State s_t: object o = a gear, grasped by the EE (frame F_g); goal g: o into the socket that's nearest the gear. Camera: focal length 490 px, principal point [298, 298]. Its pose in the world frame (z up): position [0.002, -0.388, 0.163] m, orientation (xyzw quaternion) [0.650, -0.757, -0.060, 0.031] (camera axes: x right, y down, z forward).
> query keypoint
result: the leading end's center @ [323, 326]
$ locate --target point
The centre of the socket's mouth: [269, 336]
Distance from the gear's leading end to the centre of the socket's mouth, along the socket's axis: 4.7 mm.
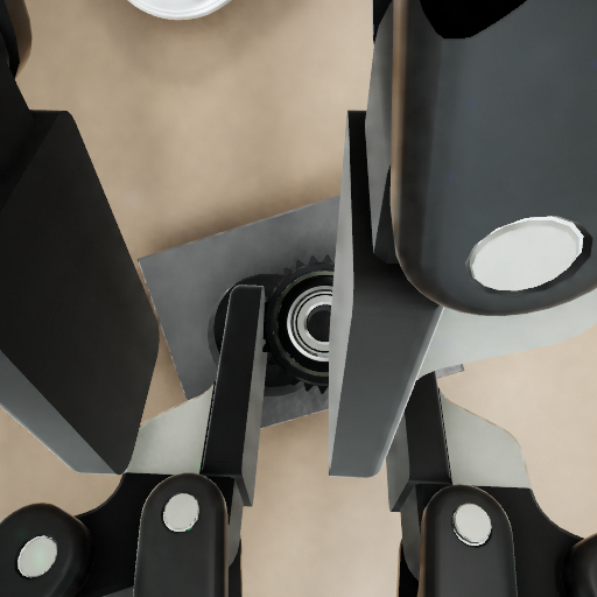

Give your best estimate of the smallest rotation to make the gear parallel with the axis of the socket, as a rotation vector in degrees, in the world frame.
[-2, -14, 0]

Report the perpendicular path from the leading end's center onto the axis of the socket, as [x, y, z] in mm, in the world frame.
[-1.3, 13.2, 0.0]

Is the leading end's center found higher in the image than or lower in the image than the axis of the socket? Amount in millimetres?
3.3 mm higher

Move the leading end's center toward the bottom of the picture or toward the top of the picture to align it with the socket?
Down

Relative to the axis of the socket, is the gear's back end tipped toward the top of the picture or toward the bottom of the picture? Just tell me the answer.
Up

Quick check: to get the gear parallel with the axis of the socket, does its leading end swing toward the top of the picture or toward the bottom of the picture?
Up

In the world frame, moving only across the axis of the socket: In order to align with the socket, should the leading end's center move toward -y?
No

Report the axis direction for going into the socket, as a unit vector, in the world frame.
[0.00, 0.00, -1.00]

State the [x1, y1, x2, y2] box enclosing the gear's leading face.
[261, 264, 386, 389]

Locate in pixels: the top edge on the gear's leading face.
[323, 264]

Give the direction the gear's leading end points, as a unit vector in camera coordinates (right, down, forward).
[0.03, 0.12, 0.99]

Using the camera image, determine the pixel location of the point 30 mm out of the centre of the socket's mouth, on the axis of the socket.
[254, 370]

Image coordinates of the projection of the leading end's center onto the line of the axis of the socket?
[267, 340]

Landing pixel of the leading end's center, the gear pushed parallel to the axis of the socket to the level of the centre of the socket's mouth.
[323, 322]

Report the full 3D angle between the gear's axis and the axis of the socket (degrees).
14
